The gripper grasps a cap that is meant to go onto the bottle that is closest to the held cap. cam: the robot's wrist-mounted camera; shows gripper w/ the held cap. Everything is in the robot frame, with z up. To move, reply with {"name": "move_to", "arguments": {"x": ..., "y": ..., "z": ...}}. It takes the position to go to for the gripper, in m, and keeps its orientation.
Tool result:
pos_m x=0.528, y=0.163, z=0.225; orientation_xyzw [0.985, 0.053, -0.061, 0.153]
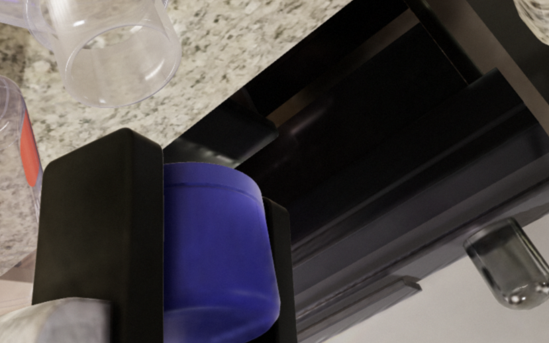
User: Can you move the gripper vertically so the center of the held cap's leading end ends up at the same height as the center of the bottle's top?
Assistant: {"name": "move_to", "arguments": {"x": 0.528, "y": 0.163, "z": 0.191}}
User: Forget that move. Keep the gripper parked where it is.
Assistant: {"name": "move_to", "arguments": {"x": 0.528, "y": 0.163, "z": 0.225}}
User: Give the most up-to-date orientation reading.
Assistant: [0.985, 0.053, -0.061, 0.153]
